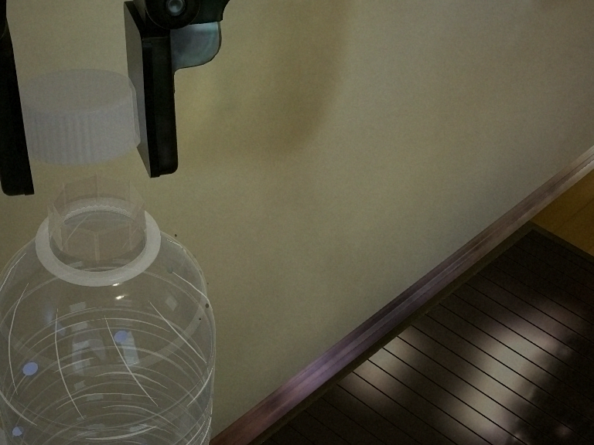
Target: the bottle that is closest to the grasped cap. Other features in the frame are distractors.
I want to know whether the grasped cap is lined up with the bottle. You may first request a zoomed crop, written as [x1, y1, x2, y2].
[0, 30, 260, 290]
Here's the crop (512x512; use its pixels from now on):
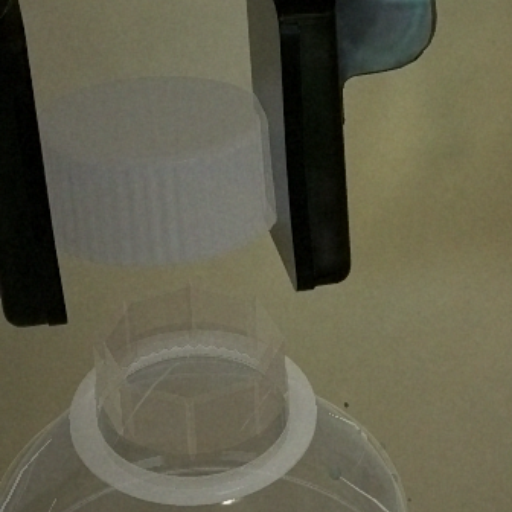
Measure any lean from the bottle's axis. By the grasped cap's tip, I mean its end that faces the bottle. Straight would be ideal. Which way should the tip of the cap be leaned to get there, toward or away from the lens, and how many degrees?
Away from the lens, 15°
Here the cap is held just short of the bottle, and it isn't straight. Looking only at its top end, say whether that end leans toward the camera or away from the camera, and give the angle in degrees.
Away from the camera, 15°
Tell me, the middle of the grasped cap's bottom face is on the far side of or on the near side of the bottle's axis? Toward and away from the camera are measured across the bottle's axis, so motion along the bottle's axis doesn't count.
Far side
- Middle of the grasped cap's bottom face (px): x=161, y=216
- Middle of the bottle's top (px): x=189, y=340
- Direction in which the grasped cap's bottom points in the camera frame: [-0.01, 0.87, 0.49]
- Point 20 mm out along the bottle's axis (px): x=182, y=218
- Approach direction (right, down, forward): [-0.09, 0.72, 0.68]
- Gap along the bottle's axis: 16.0 mm
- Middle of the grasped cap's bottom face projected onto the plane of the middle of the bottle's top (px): x=168, y=313
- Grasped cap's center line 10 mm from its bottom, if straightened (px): x=156, y=151
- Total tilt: 15°
